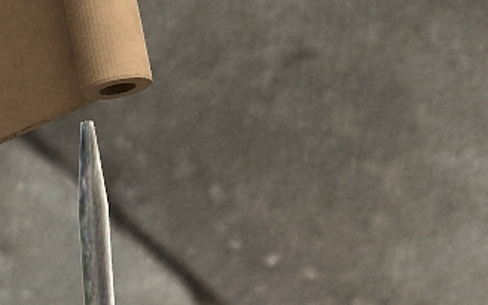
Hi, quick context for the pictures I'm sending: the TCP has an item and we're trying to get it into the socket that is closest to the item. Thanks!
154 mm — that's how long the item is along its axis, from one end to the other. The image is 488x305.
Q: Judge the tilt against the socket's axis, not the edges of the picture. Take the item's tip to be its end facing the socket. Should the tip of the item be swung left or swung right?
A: It should be swung left.
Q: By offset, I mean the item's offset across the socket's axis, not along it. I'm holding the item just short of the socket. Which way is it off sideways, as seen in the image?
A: Left.
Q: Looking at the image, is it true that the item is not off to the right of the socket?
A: Yes
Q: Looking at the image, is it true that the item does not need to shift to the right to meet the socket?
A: No
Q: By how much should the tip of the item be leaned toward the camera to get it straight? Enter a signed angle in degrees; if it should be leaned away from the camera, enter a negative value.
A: -15.0°
